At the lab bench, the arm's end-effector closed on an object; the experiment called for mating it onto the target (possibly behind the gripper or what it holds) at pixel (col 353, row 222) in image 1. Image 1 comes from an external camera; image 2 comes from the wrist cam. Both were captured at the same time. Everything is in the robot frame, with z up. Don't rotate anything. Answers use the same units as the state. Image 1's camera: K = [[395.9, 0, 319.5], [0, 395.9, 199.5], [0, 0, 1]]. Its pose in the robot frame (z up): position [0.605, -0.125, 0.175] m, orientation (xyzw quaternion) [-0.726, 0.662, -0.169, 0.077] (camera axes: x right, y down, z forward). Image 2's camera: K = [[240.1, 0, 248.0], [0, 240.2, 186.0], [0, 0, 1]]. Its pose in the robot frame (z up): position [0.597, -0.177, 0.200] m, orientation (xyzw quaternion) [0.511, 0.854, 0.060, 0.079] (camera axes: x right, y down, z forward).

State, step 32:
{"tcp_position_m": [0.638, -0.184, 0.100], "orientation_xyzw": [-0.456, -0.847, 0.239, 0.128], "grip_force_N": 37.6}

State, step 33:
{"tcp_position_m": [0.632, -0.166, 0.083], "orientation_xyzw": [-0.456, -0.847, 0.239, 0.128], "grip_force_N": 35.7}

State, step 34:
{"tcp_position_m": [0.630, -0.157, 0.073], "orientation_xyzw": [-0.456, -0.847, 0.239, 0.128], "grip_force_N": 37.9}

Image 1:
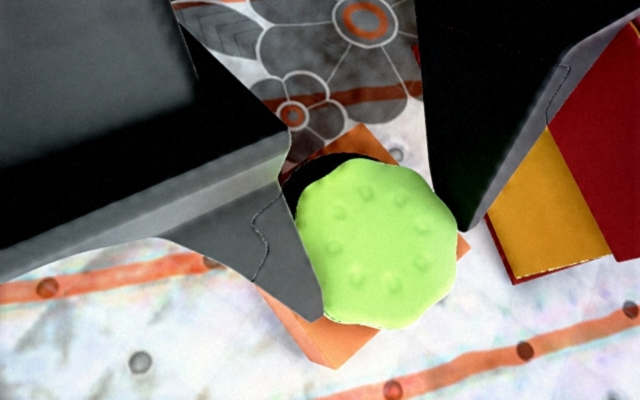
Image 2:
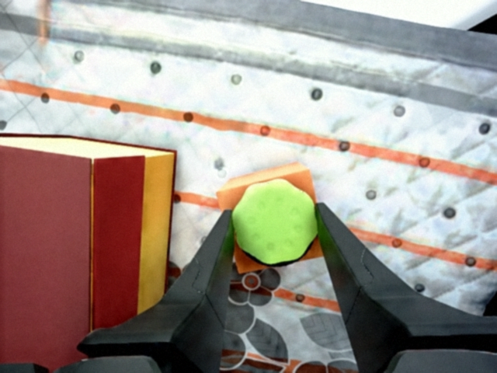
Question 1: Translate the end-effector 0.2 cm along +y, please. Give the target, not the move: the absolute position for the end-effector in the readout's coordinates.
[0.630, -0.155, 0.073]

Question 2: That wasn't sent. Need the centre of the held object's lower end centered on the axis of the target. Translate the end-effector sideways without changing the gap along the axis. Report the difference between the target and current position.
[0.007, 0.004, 0.000]

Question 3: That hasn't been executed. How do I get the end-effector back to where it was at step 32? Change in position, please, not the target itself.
[0.008, -0.027, 0.027]
